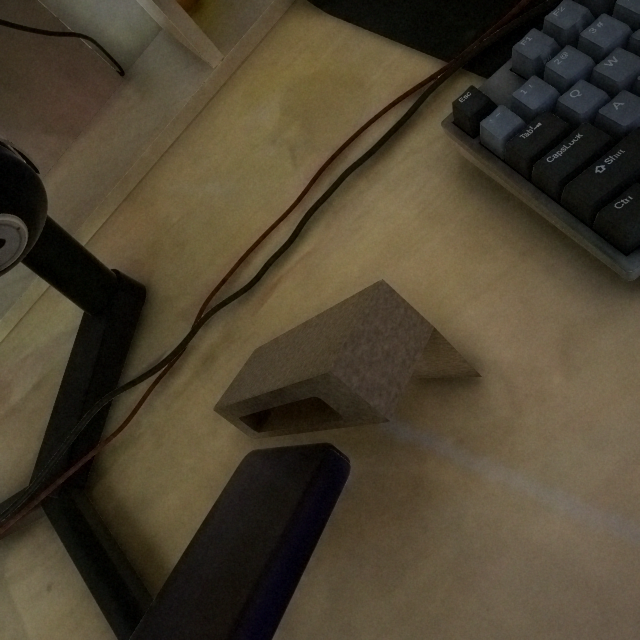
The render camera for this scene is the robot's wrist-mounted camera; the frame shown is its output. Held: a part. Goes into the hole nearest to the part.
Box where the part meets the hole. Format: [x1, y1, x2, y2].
[160, 270, 530, 640]
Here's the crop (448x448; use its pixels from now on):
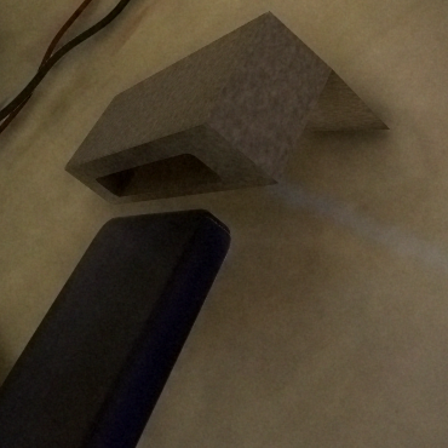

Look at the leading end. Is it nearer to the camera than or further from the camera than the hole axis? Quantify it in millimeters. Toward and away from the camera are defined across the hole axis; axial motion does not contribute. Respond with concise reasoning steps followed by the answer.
Leading end at (162, 219), hole at (147, 178)
Gap along the axis ≈ 8.8 mm
Pushed straight in, it lands at (175, 198)
Its miss has a component of 2.1 px further from the camera
Scale that way ≈ 0.85 px/mm
Offset = 2.1 / 0.85 = 2.5 mm
Answer: further, 2.5 mm

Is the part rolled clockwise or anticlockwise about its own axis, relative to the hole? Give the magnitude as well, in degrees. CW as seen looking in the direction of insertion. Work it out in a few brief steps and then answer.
Across its leading end, its midline runs from (150, 210) to (174, 228)
Matched to the hole, that would run from (150, 210) to (175, 228)
So it's rolled about 1° clockwise
Answer: clockwise, 1°

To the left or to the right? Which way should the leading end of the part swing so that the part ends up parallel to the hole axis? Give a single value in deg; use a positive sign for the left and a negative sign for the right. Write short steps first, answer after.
Leading end at (162, 219)
50 mm back along its center line: (84, 359)
If it were straight, that would be at (83, 358)
The difference has a component of 1.5 px to the right
At about 3.23 px/mm, that's 1.5 / 3.23 = 0.5 mm
Its tail end leans asin(0.5 / 50) = 1° that way, so its leading end points to the left
Answer: -1

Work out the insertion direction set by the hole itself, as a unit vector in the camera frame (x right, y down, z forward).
[0.47, -0.73, 0.50]

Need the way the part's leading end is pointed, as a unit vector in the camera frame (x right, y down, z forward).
[0.46, -0.73, 0.51]

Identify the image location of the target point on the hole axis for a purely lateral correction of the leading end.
(134, 199)
